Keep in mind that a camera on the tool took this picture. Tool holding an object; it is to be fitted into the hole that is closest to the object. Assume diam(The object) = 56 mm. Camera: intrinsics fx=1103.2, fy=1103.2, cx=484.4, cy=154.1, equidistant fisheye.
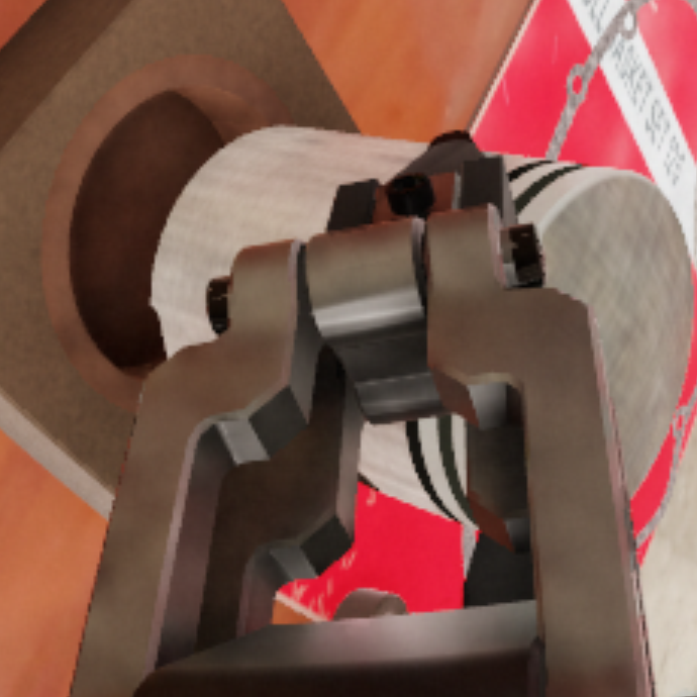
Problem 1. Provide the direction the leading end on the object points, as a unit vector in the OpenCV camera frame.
[-0.78, -0.10, 0.61]

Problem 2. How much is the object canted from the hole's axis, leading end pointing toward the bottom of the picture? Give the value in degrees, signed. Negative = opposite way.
-2

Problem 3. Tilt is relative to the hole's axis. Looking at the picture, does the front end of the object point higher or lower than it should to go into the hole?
higher

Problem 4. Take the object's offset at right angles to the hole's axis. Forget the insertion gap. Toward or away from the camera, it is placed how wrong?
Too far away from the camera

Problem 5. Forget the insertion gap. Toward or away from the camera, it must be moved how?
Toward the camera

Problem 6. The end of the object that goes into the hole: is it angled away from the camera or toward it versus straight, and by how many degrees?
Away from the camera, 4°

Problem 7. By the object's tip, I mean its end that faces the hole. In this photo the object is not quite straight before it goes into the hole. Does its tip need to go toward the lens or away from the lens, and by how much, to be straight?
Toward the lens, 4°

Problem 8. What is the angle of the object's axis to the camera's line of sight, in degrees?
43°

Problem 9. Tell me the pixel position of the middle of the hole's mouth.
[193, 238]

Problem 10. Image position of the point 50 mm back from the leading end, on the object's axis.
[496, 339]

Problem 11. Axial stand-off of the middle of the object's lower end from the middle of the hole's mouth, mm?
15.6 mm

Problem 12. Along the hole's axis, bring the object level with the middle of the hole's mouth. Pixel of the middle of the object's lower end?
[220, 267]

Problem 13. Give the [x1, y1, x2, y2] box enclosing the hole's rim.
[68, 85, 297, 387]

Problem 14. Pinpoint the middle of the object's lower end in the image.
[278, 280]
